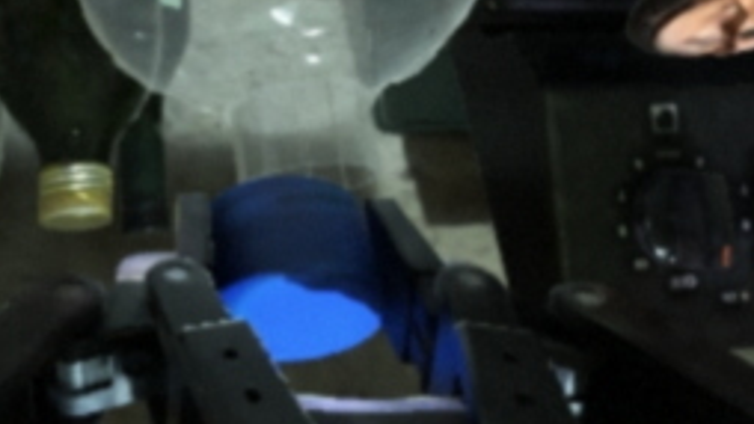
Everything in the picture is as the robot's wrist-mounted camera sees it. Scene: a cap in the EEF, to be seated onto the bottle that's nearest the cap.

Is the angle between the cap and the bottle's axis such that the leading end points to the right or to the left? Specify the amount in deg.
0°

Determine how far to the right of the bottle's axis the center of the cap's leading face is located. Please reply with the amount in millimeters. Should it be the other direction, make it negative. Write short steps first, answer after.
Leading end at (279,225), bottle at (309,182)
Gap along the axis ≈ 10.3 mm
Pushed straight on, it lands at (274,185)
Its miss has a component of 34.4 px to the left
Scale that way ≈ 3.94 px/mm
Offset = 34.4 / 3.94 = 8.7 mm
Final answer: -8.7

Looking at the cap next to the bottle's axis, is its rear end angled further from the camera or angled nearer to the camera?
Nearer
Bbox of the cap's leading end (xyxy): [196, 172, 364, 269]
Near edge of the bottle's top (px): (308,163)
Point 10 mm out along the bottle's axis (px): (314,220)
